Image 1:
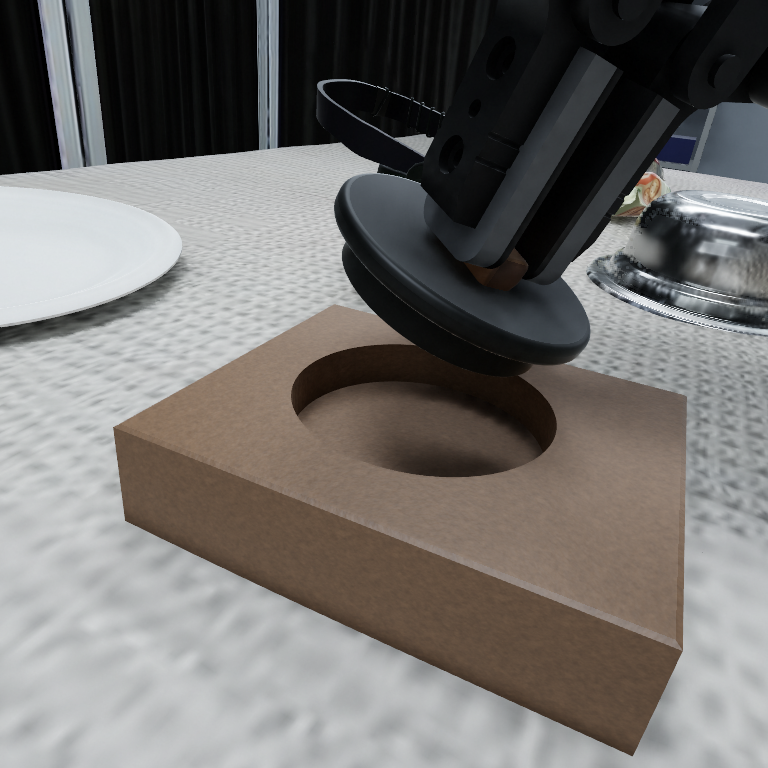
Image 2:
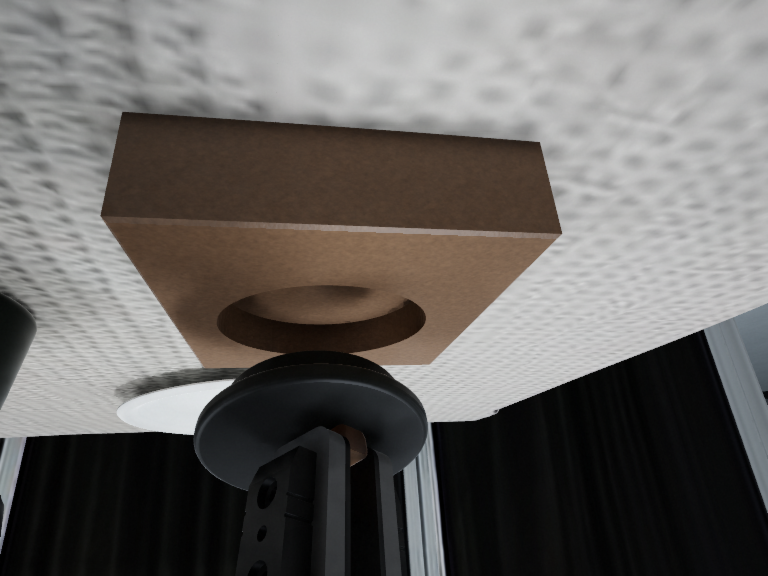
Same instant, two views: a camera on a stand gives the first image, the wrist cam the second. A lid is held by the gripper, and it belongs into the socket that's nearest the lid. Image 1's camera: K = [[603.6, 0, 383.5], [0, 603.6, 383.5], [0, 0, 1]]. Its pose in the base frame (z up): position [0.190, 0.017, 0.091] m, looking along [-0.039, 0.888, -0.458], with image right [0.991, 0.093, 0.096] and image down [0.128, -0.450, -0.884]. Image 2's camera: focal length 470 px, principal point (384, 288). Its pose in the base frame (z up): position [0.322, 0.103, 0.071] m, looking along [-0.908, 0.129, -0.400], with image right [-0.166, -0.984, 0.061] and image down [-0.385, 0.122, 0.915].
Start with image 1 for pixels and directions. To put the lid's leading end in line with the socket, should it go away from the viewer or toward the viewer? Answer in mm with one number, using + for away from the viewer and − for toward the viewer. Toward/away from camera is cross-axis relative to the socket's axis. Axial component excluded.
-2.7
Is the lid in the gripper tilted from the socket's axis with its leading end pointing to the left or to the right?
Left
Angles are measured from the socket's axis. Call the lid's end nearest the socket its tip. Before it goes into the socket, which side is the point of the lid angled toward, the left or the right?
It's angled toward the left.
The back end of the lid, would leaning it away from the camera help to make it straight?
Yes
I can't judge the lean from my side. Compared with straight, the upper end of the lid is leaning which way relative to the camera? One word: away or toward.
toward
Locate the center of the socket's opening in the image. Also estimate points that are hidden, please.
(423, 398)
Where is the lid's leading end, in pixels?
(441, 300)
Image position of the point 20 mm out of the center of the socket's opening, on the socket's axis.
(435, 317)
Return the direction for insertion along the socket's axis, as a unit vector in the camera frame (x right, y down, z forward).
[-0.10, 0.88, 0.46]
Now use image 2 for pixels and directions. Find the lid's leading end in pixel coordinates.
(314, 406)
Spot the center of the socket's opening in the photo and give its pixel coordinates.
(324, 326)
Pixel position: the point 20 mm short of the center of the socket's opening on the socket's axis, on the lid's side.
(325, 394)
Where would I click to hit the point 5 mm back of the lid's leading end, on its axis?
(314, 421)
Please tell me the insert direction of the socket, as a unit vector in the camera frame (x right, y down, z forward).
[-0.06, -0.91, 0.40]
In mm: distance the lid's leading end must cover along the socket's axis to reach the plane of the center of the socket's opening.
23.1 mm
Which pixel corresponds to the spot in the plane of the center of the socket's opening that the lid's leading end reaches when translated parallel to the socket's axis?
(314, 327)
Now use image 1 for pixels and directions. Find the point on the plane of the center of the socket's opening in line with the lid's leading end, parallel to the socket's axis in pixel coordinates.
(427, 393)
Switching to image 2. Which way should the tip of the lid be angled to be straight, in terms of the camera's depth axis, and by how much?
Toward the camera, 24°
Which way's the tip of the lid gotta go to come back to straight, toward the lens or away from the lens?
Toward
